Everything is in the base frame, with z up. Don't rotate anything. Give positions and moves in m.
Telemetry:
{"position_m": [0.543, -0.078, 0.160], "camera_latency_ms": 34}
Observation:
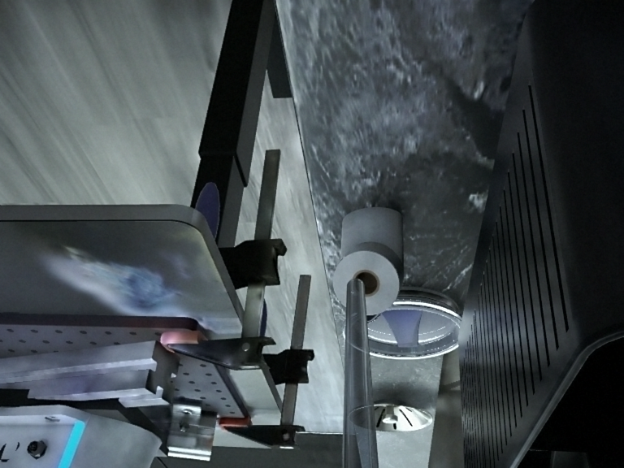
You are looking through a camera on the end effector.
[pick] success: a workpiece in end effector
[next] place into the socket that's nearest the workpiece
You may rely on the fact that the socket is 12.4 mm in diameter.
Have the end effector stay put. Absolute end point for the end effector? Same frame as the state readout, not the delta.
[0.543, -0.078, 0.160]
